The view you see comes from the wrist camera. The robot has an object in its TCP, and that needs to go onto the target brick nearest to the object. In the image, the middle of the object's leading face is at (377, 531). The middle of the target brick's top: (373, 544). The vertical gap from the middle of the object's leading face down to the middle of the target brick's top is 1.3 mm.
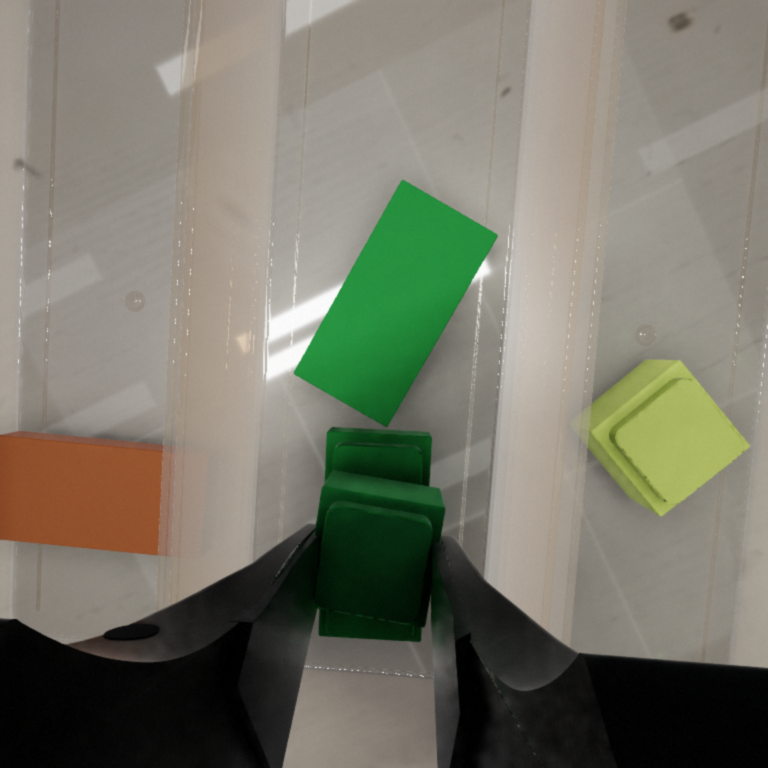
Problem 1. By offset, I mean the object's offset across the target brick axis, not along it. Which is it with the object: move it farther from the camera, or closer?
Move it farther from the camera, 4.2 mm.
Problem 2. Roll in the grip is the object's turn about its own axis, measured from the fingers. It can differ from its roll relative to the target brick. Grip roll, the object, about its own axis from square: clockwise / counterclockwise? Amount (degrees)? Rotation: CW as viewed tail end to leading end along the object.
clockwise, 7°
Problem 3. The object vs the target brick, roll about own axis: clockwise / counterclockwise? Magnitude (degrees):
clockwise, 7°
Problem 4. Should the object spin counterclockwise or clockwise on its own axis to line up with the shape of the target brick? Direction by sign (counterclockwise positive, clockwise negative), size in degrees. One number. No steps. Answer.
7
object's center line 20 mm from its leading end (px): (373, 559)
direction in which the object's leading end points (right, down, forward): [0.04, -0.06, 1.00]
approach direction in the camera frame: [0.02, -0.06, 1.00]
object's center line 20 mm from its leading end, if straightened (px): (374, 559)
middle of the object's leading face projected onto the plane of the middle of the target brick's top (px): (377, 530)
